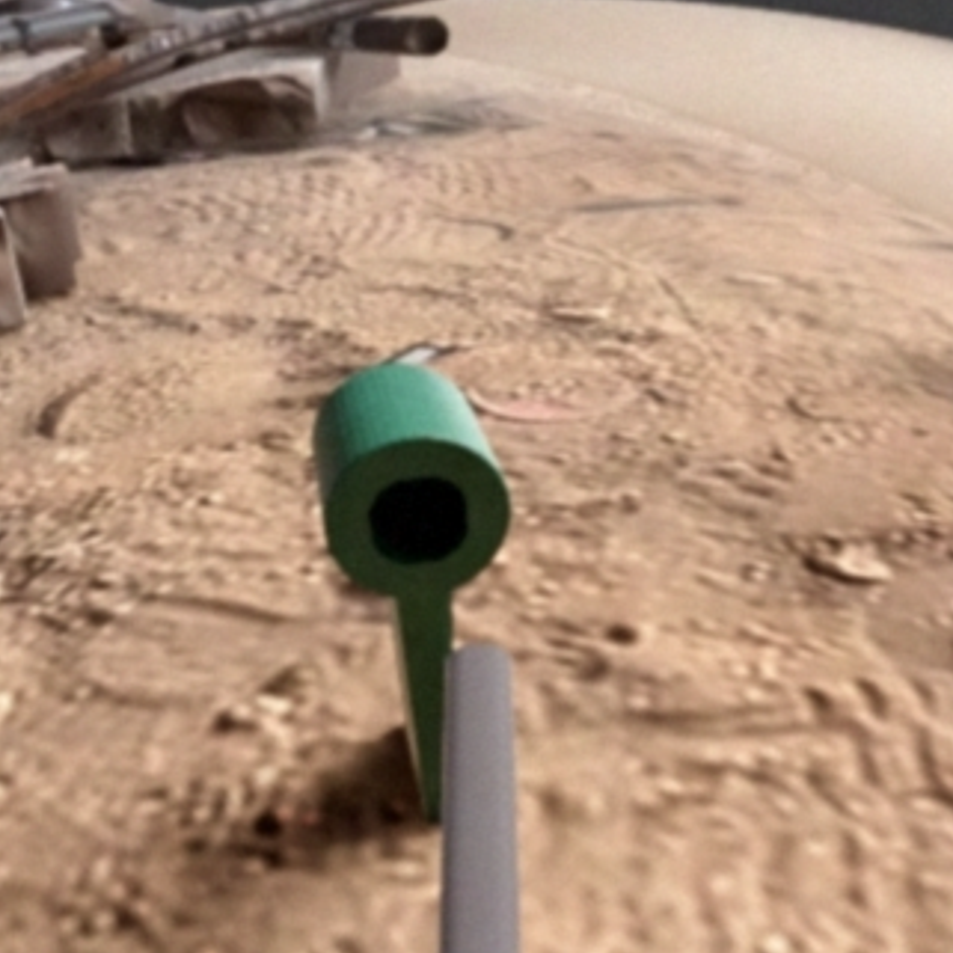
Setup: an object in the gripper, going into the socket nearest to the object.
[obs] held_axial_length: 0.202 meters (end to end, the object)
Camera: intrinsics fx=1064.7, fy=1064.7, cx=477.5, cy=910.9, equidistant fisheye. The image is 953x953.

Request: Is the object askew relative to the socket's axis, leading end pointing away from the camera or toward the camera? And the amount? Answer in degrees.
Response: toward, 3°
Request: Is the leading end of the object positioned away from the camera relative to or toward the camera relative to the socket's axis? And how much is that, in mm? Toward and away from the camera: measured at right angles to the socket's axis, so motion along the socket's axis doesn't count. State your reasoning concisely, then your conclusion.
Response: Leading end at (479, 668), socket at (419, 521)
Gap along the axis ≈ 24.6 mm
Pushed straight in, it lands at (450, 580)
Its miss has a component of 65.9 px away from the camera
Scale that way ≈ 5.39 px/mm
Offset = 65.9 / 5.39 = 12.2 mm
Final answer: away, 12.2 mm
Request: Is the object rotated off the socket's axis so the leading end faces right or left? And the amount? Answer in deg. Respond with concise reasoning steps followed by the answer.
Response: Leading end at (479, 668)
30 mm back along its center line: (479, 830)
If it were straight, that would be at (524, 811)
The difference has a component of 48.6 px left
At about 8.13 px/mm, that's 48.6 / 8.13 = 6.0 mm
Its tail end leans asin(6.0 / 30) = 12° that way, so its leading end points right
Final answer: right, 12°
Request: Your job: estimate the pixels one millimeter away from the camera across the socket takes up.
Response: 5.6
